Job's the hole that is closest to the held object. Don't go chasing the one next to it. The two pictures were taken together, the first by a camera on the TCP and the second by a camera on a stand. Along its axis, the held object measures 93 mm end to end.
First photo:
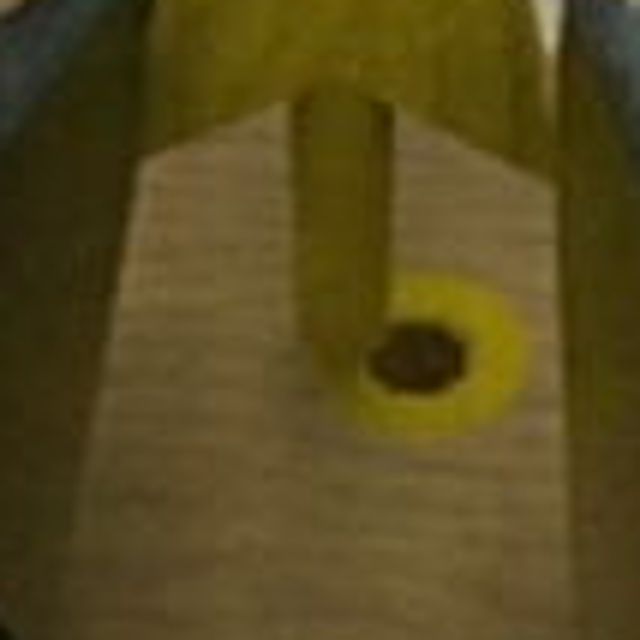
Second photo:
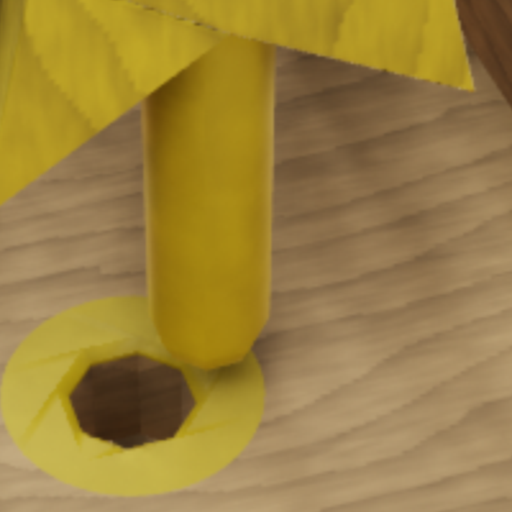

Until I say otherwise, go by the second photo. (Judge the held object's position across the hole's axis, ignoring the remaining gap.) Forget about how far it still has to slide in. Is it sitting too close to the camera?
No
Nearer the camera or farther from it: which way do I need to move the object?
Nearer the camera.
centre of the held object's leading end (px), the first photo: (343, 337)
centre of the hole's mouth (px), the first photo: (416, 352)
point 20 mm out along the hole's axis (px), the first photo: (421, 225)
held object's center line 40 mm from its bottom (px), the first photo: (343, 49)
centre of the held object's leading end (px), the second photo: (208, 336)
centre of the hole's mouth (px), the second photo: (131, 392)
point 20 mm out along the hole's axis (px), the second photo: (125, 238)
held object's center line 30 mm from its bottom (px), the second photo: (207, 94)
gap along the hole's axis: 3.4 mm
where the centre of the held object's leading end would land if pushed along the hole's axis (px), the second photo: (208, 361)
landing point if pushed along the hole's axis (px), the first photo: (343, 357)
